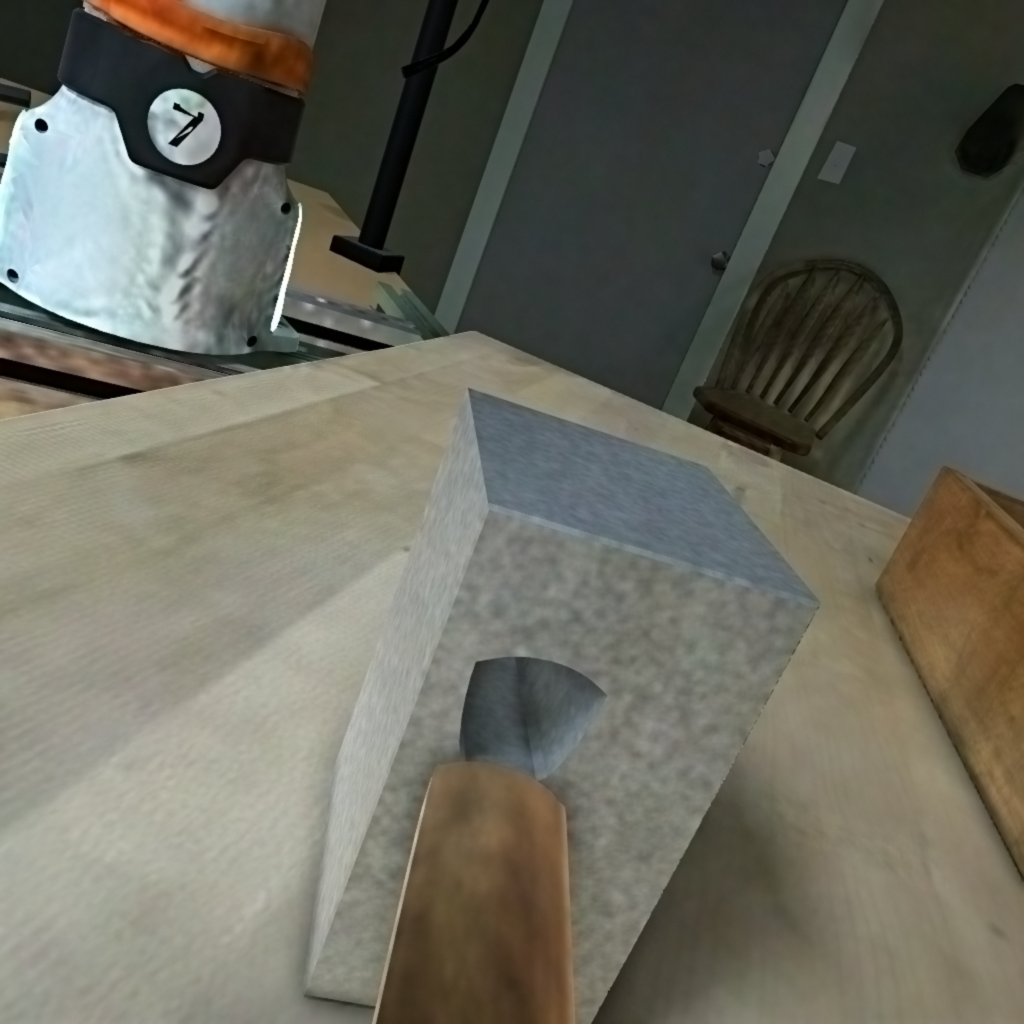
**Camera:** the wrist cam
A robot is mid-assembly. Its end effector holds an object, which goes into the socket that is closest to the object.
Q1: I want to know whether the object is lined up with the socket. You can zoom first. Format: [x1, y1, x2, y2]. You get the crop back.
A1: [250, 590, 680, 1020]
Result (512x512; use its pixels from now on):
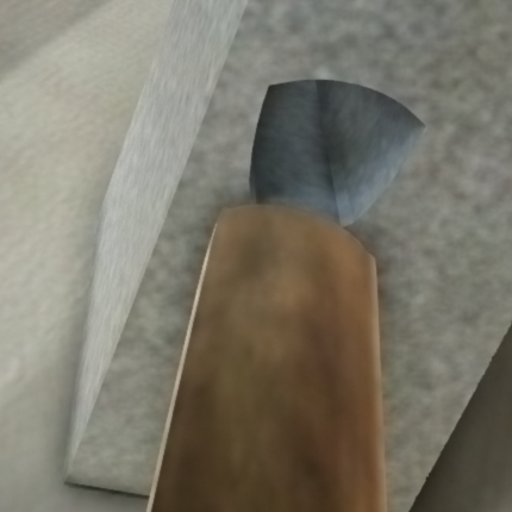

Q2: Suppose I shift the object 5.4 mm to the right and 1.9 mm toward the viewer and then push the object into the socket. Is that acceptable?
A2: Not yet. Swing the object's tail end 8° to the right and 2° away from the viewer, pivoting on its leading end. Then make that move, and push it straight in.

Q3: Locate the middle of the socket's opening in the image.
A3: (328, 153)

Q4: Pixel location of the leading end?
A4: (278, 274)

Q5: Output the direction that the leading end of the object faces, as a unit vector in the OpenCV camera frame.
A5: [0.05, -0.37, 0.93]

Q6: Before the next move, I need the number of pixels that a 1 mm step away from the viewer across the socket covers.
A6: 9.4

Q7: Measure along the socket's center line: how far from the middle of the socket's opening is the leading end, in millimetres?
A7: 11.8 mm

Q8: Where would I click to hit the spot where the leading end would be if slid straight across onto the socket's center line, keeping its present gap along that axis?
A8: (344, 245)

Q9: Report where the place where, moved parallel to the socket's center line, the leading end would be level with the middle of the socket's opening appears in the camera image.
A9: (269, 179)
